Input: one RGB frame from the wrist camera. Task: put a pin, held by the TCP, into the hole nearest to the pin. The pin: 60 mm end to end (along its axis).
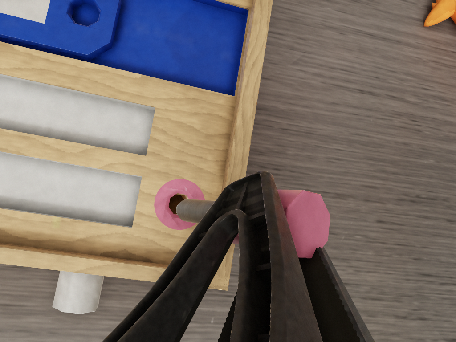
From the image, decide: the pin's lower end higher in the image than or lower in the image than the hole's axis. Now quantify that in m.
0.002 m lower

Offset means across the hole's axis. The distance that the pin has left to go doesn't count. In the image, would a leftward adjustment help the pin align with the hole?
No

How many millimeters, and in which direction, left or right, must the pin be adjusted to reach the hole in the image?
1 mm, right

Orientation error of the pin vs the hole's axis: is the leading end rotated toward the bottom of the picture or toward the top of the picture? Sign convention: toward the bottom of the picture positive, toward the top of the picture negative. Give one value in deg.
-2.6
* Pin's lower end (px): (181, 209)
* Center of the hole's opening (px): (180, 204)
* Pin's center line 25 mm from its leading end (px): (220, 214)
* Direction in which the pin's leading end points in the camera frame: [-0.59, 0.03, 0.81]

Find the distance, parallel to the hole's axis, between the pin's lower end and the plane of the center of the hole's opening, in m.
Hard to tell when looking along the axis: roughly 0.017 to 0.033 m. A side view would help.
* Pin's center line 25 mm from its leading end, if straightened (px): (188, 210)
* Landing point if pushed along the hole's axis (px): (177, 208)
